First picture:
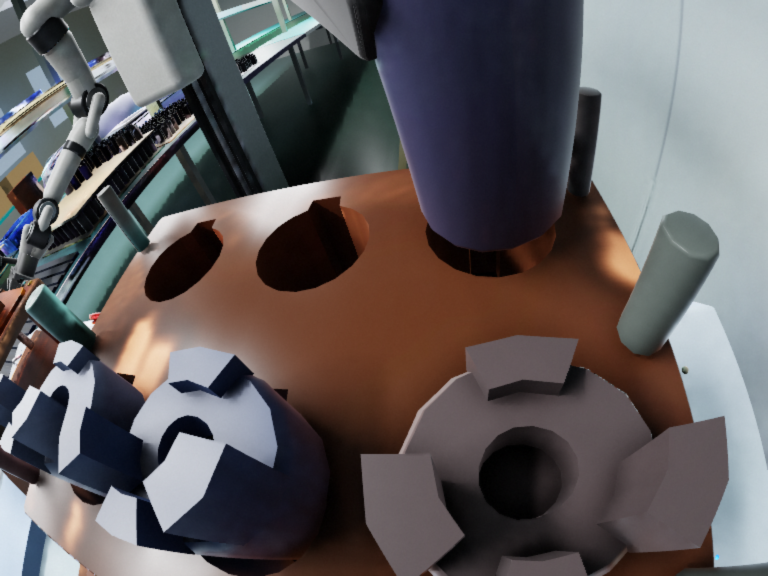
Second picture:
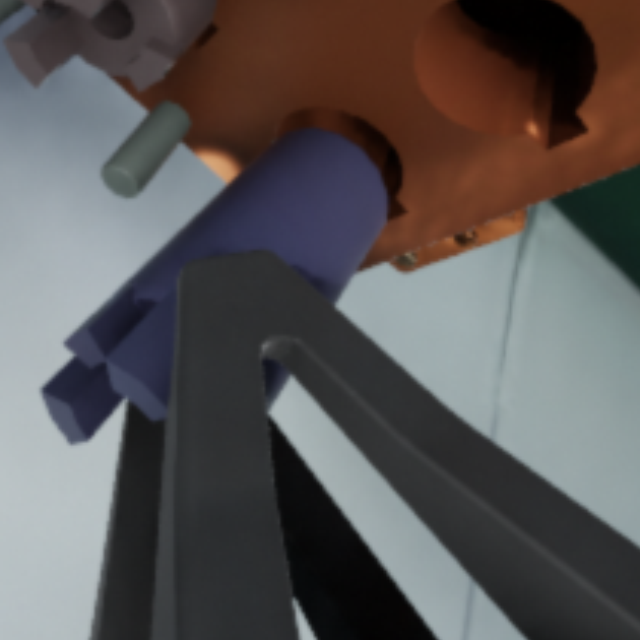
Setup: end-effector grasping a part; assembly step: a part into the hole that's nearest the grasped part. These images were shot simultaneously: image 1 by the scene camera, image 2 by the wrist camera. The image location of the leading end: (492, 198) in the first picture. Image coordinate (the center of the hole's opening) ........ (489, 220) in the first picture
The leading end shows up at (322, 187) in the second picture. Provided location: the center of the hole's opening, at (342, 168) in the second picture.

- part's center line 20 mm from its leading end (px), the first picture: (486, 117)
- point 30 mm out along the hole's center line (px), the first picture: (482, 90)
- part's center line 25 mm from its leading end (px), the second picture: (262, 261)
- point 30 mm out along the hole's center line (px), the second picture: (292, 277)
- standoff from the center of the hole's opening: 7.6 mm
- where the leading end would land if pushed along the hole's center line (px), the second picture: (334, 163)
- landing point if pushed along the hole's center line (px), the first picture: (492, 226)
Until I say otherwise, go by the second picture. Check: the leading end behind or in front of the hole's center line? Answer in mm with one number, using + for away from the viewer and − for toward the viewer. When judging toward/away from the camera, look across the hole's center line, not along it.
-0.5
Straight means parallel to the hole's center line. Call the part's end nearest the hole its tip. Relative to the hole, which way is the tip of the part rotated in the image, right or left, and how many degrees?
Right, 9 degrees
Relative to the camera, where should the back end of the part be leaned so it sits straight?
Away from the camera
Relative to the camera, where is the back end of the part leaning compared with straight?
Toward the camera
